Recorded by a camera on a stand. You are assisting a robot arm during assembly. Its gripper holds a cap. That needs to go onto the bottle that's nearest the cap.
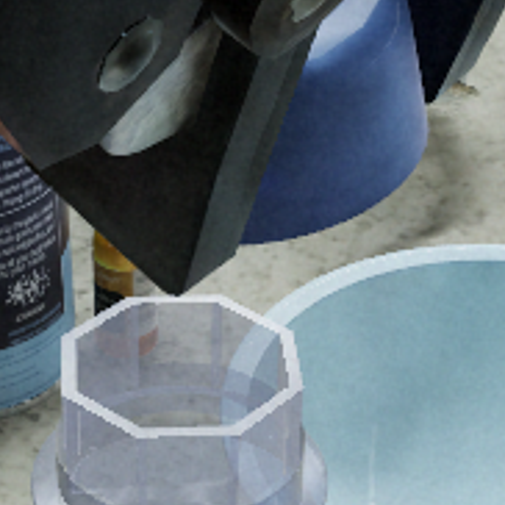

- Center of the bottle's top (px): (181, 361)
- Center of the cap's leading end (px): (269, 150)
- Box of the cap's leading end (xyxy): [113, 64, 428, 248]
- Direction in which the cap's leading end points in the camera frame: [0.13, 0.70, 0.70]
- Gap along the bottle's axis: 22 mm
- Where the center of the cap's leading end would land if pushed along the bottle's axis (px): (261, 331)
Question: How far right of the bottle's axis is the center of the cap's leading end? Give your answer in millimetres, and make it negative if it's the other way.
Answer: +9
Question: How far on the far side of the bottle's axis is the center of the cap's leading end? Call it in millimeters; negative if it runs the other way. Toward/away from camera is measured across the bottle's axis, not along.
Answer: +6
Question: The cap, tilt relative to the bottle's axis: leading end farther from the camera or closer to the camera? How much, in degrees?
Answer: 4° farther
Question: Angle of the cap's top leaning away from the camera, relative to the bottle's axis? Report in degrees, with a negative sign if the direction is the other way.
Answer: -4
